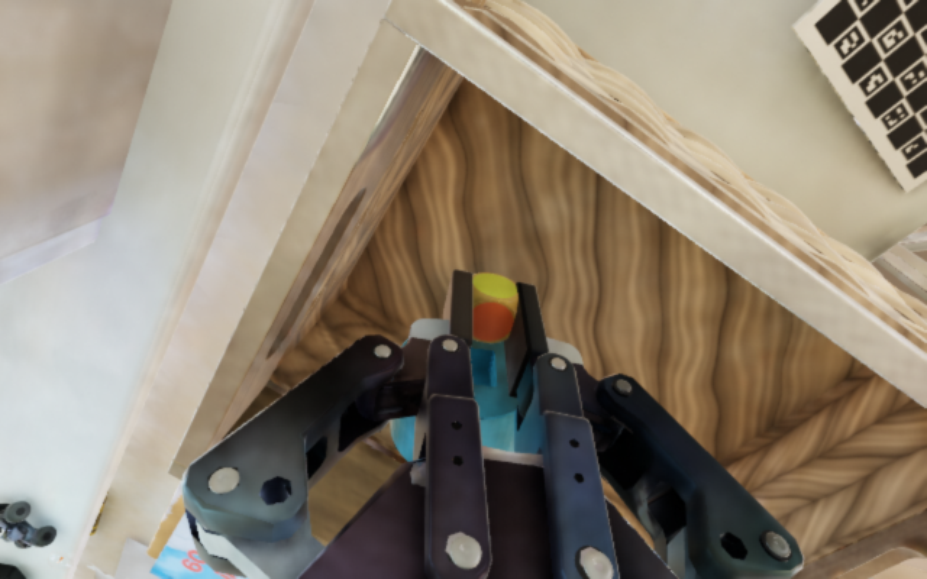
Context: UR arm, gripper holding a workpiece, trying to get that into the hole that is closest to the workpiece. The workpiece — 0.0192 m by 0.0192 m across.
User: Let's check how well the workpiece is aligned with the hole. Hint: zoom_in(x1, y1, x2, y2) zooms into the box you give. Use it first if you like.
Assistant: zoom_in(390, 250, 550, 410)
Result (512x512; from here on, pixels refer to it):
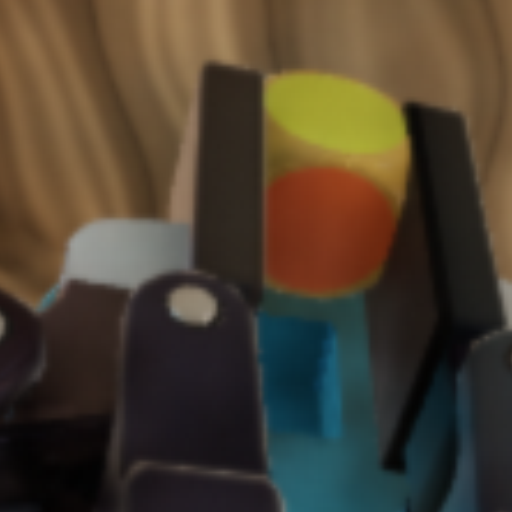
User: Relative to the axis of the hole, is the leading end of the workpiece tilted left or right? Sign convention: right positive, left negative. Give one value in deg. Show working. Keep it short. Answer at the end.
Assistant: Leading end at (296, 250)
10 mm back along its center line: (316, 180)
If it were straight, that would be at (311, 180)
The difference has a component of 4.9 px right
At about 8.7 px/mm, that's 4.9 / 8.7 = 0.6 mm
Its rear end leans asin(0.6 / 10) = 3° that way, so its leading end points left
Final answer: -3
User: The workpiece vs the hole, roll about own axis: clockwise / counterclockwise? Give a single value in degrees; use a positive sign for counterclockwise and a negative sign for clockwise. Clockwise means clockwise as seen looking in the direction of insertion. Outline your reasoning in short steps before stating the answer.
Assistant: Across its leading end, its midline runs from (217, 236) to (375, 264)
Matched to the hole, that would run from (217, 235) to (375, 265)
So it's rolled about 1° counterclockwise
Final answer: 1
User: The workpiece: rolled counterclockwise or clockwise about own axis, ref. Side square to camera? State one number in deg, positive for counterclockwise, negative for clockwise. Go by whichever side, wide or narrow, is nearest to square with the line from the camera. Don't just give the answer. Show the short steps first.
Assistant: Across its leading end, its midline runs from (217, 236) to (375, 264)
Square to the camera, that would run from (219, 228) to (375, 273)
So it's rolled about 11° counterclockwise
Final answer: 11
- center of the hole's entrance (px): (252, 367)
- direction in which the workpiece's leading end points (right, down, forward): [-0.21, 0.84, 0.50]
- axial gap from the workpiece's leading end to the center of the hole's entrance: 18.9 mm
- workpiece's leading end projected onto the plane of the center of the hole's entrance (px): (271, 373)
